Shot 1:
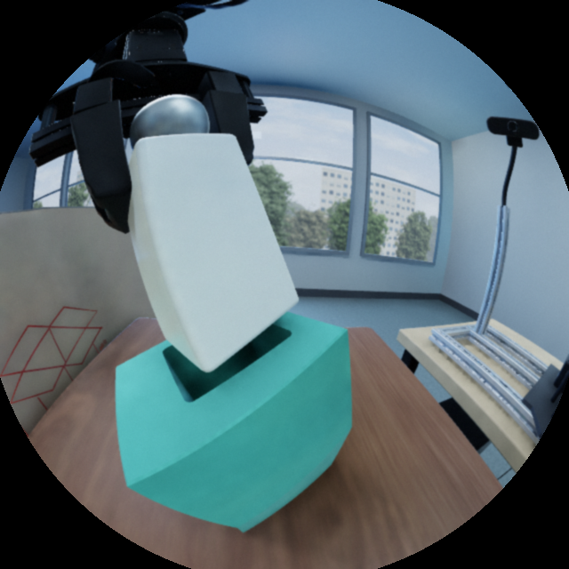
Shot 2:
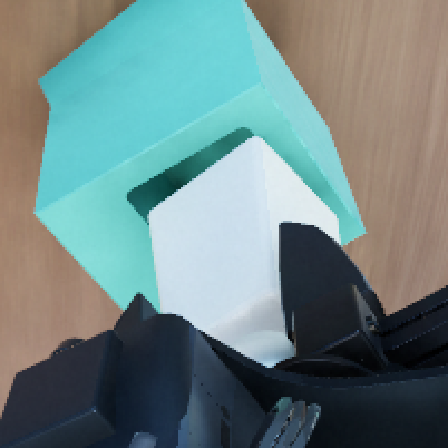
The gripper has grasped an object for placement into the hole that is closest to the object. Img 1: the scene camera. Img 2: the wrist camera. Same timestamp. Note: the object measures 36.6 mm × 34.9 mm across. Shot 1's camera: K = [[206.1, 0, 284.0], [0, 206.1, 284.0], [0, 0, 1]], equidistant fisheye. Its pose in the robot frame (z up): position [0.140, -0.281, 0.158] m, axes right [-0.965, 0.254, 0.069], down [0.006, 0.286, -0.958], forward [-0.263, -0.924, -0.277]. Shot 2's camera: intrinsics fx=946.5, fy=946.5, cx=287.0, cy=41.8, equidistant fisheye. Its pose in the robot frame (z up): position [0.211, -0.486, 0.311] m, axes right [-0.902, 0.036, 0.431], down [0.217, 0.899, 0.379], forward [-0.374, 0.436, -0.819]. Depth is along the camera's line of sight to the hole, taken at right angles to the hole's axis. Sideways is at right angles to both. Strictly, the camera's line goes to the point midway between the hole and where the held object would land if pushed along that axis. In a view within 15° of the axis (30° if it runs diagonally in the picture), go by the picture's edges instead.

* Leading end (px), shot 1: (227,323)
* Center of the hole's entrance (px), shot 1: (218,344)
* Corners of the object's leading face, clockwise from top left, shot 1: (165,339), (237,294), (302,301), (208,377)
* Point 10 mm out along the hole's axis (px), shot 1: (207,319)
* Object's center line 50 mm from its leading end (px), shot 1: (175,171)
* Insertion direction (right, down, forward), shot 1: [0.22, 0.92, 0.33]
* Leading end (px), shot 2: (243,215)
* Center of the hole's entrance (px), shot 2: (220,207)
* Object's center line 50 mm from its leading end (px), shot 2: (258,346)
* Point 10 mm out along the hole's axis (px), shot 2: (223,229)
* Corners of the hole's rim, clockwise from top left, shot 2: (122,194), (246,123), (314,218), (197,282)
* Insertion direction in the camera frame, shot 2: [-0.14, -0.42, 0.90]
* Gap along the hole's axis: 6.2 mm
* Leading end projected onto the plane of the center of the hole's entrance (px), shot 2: (240,202)
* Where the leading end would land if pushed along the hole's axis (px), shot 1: (233,338)
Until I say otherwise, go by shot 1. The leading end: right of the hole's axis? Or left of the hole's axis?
Right
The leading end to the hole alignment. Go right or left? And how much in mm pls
Left, 5.6 mm
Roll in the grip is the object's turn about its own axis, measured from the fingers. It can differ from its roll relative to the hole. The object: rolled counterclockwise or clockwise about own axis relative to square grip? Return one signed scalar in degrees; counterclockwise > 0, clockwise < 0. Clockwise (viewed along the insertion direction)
+9
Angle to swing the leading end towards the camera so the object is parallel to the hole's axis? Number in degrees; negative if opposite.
-1
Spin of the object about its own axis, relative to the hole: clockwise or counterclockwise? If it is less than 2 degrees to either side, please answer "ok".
Counterclockwise
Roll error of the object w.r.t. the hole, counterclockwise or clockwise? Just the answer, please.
Counterclockwise
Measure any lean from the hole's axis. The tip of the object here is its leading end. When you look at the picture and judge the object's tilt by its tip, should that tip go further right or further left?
The tip should go further left.
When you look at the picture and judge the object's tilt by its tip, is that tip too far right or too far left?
The tip is too far right.
